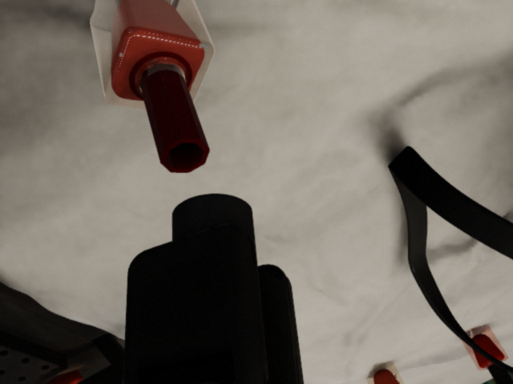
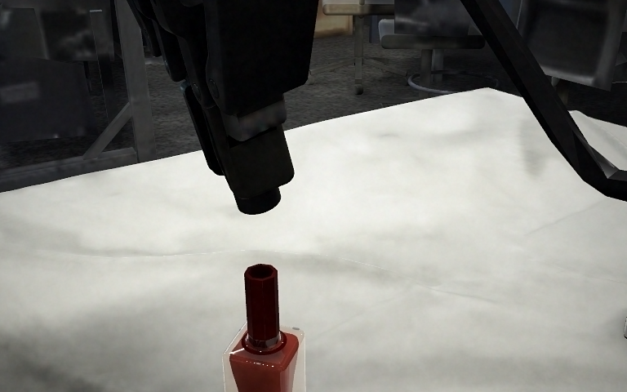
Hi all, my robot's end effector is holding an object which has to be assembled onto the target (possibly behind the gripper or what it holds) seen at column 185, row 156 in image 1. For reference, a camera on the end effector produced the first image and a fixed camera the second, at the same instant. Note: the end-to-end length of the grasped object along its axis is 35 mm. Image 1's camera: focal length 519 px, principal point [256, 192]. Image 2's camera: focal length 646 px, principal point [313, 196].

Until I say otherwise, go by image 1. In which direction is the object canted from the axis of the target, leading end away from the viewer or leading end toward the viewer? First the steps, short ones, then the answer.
Leading end at [212, 213]
10 mm back along its center line: [214, 257]
If it were straight, that would be at [224, 252]
The difference has a component of 2.5 px away from the viewer
At about 2.63 px/mm, that's 2.5 / 2.63 = 1.0 mm
Its back end leans asin(1.0 / 10) = 6° that way, so its leading end points toward the viewer
Final answer: Toward

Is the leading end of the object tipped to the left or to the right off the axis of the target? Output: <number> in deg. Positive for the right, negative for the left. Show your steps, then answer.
Leading end at [212, 213]
10 mm back along its center line: [214, 257]
If it were straight, that would be at [224, 252]
The difference has a component of 11.2 px to the left
At about 5.03 px/mm, that's 11.2 / 5.03 = 2.2 mm
Its back end leans asin(2.2 / 10) = 13° that way, so its leading end points to the right
Final answer: 13

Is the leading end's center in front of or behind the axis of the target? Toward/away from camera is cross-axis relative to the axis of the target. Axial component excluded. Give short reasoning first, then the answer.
Image 1: leading end at [212, 213], target at [185, 156]
Image 2: leading end at [259, 202], target at [260, 272]
Let g be the gap along the axis, d the offset away from image 1's camera, and s the offset to the right in image 1
s ≈ 1.9 mm
In image 1 it looks 13.2 mm out along the axis: 0.73 g + 0.68 d - 0.01 s = 13.2
In image 2 it looks 26.2 mm out along the axis: 0.86 g - 0.51 d + 0.07 s = 26.2
Solving: g = 25.6 mm, d = -8.0 mm
Final answer: In front

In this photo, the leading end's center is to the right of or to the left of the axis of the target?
Right

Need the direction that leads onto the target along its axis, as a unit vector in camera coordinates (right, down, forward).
[-0.30, -0.74, 0.60]

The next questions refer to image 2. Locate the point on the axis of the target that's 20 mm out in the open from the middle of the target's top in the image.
[258, 225]

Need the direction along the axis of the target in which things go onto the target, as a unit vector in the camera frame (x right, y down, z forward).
[0.01, 0.91, 0.42]

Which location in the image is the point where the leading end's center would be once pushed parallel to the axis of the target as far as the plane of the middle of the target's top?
[262, 261]

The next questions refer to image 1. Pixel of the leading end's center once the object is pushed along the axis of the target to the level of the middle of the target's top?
[185, 132]

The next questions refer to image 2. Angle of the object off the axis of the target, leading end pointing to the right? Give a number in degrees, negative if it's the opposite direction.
12

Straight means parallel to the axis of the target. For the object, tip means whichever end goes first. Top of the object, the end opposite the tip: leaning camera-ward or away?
Camera-ward

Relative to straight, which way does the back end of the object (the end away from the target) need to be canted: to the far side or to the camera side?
Far side
